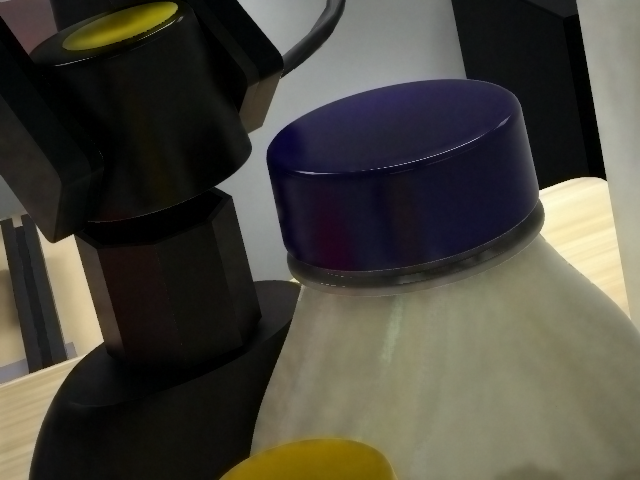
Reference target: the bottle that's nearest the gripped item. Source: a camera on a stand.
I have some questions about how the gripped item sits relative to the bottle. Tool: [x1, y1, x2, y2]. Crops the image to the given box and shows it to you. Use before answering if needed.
[0, 0, 330, 330]
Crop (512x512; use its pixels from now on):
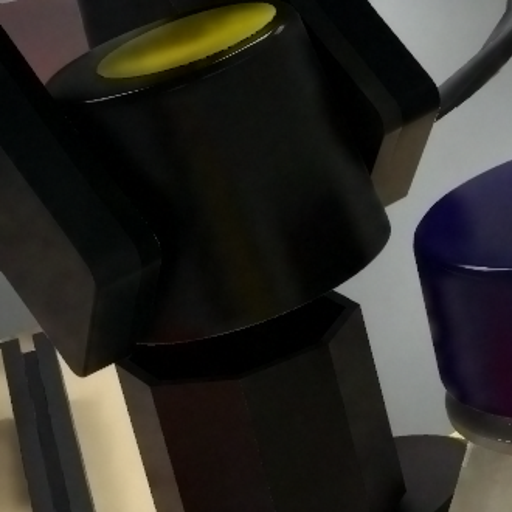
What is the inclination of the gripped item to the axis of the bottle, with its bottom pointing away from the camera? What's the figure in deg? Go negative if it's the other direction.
-1
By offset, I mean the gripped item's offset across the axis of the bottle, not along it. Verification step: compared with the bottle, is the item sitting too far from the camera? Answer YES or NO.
YES
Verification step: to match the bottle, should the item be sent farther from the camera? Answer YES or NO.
NO
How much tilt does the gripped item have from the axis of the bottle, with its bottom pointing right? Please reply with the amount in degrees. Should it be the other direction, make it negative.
5
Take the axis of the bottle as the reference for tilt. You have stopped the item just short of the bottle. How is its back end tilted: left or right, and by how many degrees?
Left, 5°
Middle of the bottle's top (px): (237, 333)
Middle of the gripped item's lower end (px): (248, 276)
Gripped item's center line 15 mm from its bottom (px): (201, 147)
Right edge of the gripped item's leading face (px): (391, 226)
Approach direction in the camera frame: [0.21, 0.90, 0.38]
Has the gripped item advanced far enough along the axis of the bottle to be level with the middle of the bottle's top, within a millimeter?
No
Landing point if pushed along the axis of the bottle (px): (259, 317)
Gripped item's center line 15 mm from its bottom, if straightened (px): (213, 144)
